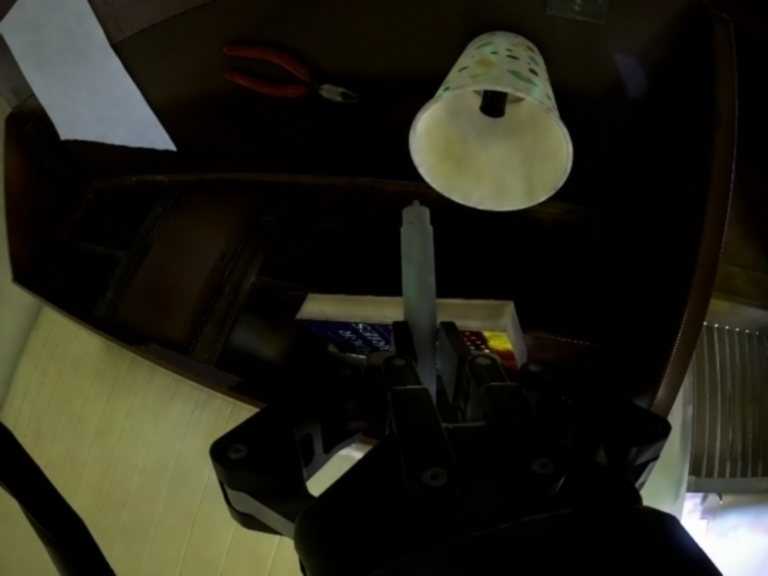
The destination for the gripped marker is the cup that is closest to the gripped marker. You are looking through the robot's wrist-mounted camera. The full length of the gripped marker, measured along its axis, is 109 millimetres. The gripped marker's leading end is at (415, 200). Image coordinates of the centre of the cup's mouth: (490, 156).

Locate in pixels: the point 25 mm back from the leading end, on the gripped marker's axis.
(417, 244)

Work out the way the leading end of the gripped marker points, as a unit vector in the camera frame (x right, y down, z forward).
[0.00, -0.96, 0.27]

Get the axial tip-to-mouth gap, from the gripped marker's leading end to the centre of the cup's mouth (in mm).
30.8

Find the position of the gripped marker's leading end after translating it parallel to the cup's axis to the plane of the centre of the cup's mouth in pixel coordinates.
(427, 162)

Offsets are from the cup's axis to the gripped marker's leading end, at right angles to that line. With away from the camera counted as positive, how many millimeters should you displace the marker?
-15.9 mm

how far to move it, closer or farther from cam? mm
closer, 15.9 mm

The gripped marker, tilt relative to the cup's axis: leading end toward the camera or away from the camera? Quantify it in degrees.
11° toward

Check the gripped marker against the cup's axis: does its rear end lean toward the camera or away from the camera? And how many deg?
11° away
